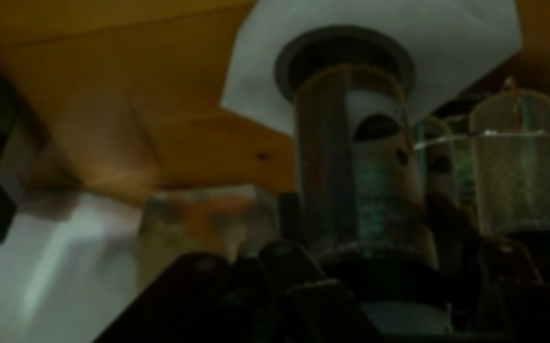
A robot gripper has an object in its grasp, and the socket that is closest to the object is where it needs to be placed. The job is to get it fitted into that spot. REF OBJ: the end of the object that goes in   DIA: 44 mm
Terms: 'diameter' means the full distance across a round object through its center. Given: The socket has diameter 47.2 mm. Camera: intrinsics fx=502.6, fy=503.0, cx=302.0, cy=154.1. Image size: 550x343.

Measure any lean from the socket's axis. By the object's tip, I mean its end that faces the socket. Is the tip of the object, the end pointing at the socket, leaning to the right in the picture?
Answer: No
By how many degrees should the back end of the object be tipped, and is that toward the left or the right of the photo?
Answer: 7.4°, toward the left.
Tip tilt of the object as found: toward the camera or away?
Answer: As found, the tip is tilted 3.4° away from the camera.
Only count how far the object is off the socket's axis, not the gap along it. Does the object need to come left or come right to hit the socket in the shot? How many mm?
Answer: Left, 2 mm
